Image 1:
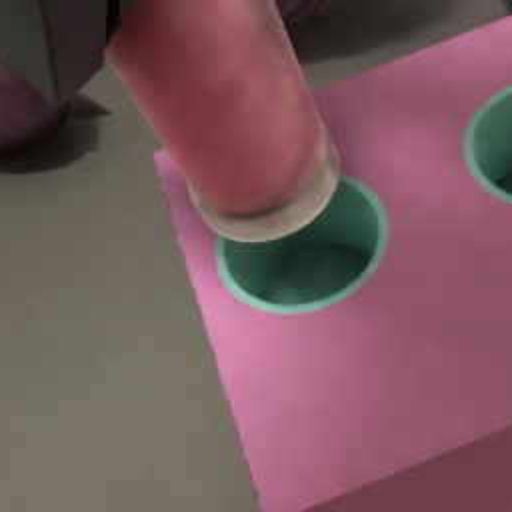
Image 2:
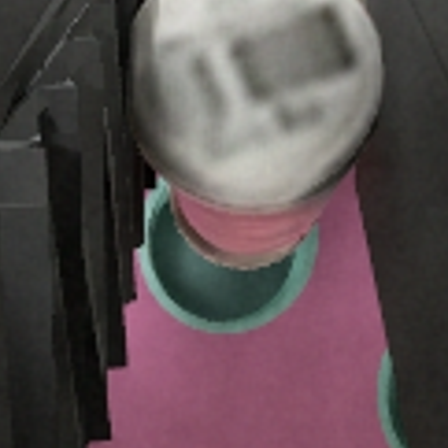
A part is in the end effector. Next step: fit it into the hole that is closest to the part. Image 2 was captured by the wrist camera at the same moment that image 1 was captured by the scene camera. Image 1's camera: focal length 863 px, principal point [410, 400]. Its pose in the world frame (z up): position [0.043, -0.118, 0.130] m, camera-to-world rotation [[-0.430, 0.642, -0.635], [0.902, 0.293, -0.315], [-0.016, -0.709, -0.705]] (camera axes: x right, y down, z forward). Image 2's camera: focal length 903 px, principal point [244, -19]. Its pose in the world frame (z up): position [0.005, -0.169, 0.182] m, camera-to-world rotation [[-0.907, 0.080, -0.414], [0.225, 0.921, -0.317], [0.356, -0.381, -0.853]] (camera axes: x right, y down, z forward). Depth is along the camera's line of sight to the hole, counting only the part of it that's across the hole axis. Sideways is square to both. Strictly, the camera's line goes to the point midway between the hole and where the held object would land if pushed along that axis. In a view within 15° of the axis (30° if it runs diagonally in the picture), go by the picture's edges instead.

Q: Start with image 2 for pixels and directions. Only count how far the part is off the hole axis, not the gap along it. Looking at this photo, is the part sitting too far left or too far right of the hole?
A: It's sitting too far right.

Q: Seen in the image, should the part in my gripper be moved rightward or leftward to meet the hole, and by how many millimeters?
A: Leftward, 2.2 mm

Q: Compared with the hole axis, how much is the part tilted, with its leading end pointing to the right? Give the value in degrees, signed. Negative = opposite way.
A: 3

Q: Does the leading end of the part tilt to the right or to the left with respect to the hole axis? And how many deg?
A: right, 3°

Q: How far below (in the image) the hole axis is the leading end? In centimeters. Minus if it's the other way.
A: -0.58

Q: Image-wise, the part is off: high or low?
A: High

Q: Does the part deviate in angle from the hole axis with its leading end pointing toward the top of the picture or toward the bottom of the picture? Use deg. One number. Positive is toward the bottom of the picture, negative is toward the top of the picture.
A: 2

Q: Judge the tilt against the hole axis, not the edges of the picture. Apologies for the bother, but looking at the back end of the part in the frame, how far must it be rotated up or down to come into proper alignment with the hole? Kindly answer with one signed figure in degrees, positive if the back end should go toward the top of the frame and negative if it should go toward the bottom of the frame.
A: -2°
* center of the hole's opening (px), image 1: [300, 238]
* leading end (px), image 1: [269, 183]
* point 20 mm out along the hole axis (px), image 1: [258, 132]
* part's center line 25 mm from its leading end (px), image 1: [192, 35]
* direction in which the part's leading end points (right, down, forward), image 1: [0.21, 0.45, 0.87]
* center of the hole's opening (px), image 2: [228, 234]
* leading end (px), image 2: [246, 187]
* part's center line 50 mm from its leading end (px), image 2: [253, 93]
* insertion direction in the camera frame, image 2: [-0.06, 0.34, 0.94]
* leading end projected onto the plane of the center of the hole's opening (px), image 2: [244, 192]
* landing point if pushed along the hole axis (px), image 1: [281, 211]

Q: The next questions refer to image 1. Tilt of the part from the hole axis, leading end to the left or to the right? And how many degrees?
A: right, 4°
